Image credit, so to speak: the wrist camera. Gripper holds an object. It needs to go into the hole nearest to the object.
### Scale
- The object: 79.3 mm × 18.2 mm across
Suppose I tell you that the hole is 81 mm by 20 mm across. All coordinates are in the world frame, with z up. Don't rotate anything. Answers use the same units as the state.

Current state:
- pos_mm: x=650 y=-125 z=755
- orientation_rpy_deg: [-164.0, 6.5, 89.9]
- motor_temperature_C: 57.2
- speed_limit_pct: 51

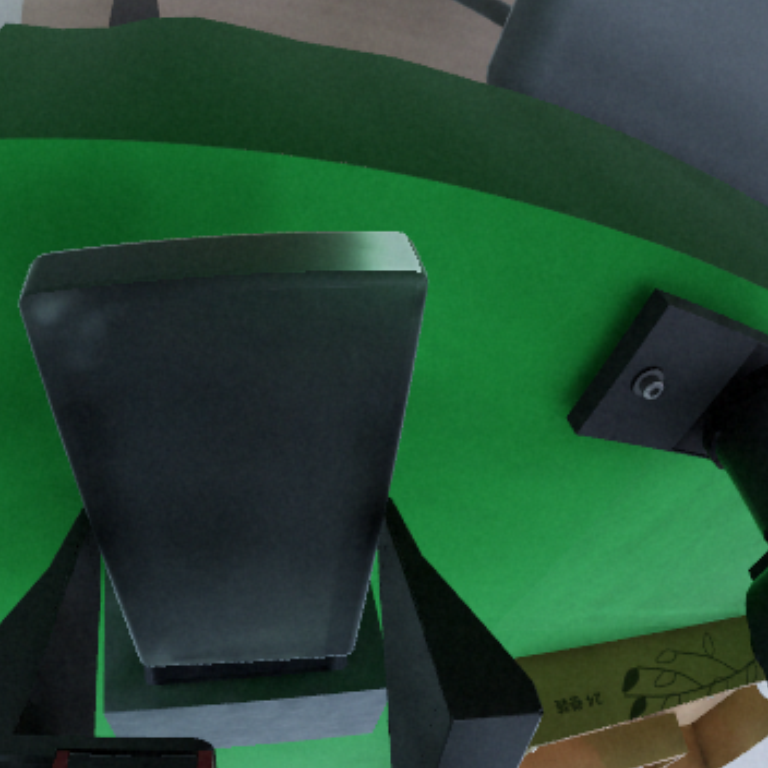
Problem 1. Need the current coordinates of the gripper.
x=650 y=-125 z=755
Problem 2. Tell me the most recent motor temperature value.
57.2 C
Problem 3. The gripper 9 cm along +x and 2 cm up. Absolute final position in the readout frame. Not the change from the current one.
x=740 y=-125 z=775
